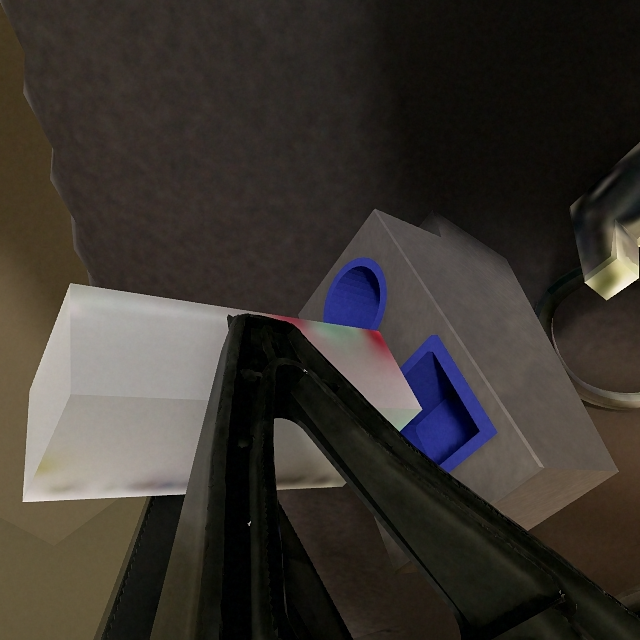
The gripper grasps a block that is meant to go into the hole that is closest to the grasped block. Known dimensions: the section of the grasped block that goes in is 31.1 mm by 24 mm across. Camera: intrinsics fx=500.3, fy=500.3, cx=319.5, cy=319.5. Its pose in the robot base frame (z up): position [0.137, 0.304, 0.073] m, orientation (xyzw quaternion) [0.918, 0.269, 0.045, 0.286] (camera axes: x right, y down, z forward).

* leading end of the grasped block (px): [359, 407]
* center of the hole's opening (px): [412, 426]
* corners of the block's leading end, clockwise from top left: [376, 327], [422, 409], [342, 486], [311, 405]
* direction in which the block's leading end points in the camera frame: [0.79, 0.18, 0.59]
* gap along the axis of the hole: 16 mm
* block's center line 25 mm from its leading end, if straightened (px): [269, 395]
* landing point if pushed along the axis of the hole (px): [405, 412]
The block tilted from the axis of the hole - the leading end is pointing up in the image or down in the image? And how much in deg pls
1° up
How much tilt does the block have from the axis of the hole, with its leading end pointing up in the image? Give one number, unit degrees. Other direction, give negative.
1
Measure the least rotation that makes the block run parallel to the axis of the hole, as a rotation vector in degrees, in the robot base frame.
[0, -2, 0]
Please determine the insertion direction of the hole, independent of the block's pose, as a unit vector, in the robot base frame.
[0.91, 0.00, -0.42]
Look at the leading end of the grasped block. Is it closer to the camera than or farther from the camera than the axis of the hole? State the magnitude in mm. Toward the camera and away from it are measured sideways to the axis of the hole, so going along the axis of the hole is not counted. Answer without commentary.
3 mm farther
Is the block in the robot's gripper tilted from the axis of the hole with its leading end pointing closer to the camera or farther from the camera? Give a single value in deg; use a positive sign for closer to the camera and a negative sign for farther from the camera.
-2
